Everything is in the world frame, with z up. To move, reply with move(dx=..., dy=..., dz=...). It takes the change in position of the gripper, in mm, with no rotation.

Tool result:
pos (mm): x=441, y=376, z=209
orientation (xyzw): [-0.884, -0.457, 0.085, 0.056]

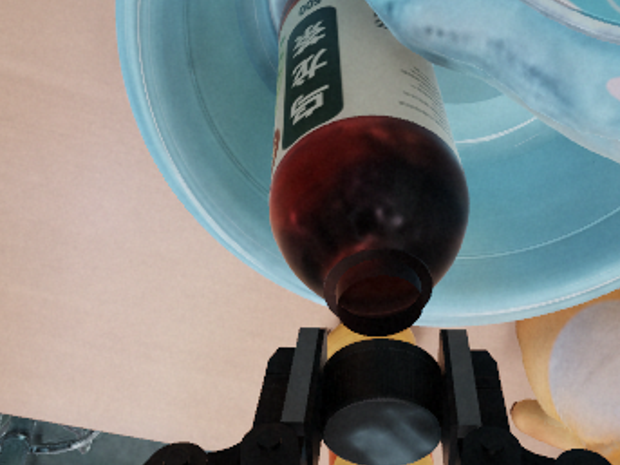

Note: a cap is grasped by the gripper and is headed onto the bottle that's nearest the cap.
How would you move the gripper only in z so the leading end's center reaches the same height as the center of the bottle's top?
move(dx=0, dy=0, dz=-34)
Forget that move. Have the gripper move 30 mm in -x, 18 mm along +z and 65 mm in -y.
move(dx=-30, dy=-65, dz=18)
